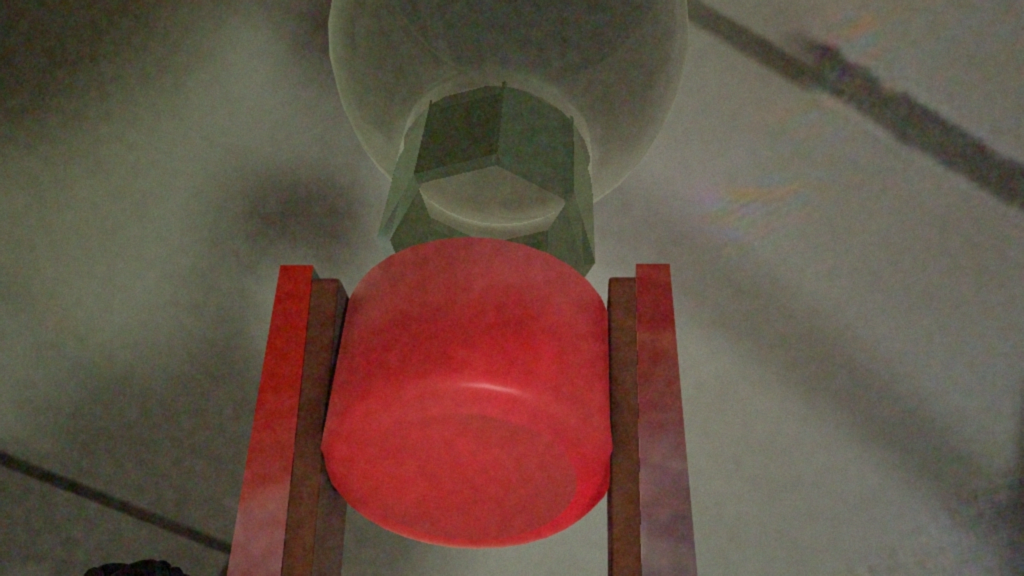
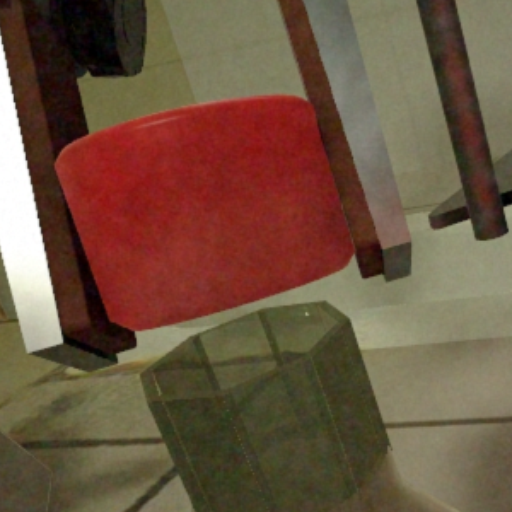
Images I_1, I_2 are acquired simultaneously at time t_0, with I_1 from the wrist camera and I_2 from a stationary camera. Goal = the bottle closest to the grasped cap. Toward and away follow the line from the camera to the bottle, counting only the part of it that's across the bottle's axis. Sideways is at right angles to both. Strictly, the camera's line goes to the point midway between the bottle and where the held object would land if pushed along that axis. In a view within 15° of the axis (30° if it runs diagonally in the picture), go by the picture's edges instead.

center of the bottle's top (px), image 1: (486, 250)
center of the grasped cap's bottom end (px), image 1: (479, 320)
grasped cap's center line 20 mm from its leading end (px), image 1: (468, 458)
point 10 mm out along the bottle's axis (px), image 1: (481, 298)
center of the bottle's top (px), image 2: (245, 346)
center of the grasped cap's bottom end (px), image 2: (245, 295)
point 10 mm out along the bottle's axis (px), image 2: (217, 271)
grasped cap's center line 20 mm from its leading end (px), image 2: (195, 145)
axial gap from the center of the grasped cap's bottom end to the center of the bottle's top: 4.2 mm
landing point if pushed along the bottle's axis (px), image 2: (255, 323)
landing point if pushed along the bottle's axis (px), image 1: (481, 300)
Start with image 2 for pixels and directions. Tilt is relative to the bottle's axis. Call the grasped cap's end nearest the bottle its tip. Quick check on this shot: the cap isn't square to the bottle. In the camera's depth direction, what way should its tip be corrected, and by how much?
Away from the camera, 11°
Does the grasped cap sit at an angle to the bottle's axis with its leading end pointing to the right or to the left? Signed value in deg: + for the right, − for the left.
-2
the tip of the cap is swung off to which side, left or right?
left
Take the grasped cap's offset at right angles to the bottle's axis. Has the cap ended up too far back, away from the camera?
Yes
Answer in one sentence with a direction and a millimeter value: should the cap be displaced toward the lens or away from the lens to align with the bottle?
It should be displaced 7.1 mm toward the lens.
